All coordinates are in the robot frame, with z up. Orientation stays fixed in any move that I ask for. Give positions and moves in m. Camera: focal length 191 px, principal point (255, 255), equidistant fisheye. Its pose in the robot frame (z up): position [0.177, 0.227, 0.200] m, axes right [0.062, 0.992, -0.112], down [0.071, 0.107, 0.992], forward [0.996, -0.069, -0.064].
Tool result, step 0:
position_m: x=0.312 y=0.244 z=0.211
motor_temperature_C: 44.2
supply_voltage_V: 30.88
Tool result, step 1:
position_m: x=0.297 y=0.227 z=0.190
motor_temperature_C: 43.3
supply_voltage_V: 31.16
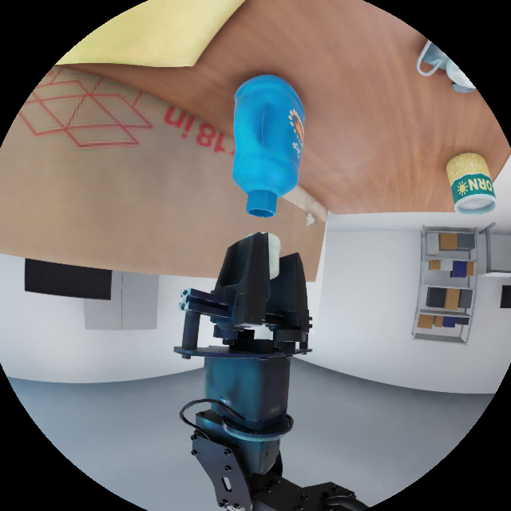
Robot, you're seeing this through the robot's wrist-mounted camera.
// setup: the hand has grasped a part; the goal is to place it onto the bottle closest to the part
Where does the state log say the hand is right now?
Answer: x=0.297 y=0.227 z=0.190
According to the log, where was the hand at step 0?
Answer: x=0.312 y=0.244 z=0.211
